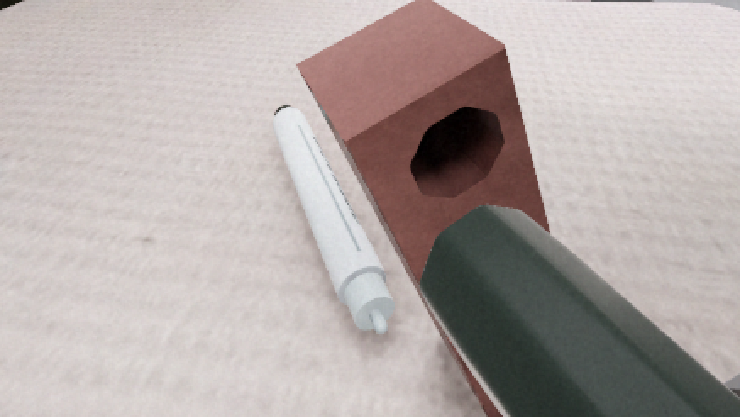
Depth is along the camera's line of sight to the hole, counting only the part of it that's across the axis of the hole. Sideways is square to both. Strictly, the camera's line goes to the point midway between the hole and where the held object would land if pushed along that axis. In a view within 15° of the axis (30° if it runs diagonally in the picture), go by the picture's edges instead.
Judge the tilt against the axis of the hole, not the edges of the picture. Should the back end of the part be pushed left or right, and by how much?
Left, 5°
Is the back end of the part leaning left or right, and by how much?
Right, 5°
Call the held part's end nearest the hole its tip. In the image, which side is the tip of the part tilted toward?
Left
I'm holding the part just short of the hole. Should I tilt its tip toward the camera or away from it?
Toward the camera.
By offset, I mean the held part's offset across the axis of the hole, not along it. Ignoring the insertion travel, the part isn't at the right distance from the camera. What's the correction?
Move it farther from the camera.
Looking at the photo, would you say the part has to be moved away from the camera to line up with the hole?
Yes
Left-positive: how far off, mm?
7.6 mm
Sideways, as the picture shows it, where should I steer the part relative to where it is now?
Further right
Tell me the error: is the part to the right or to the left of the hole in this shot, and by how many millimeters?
To the left, 7.6 millimeters
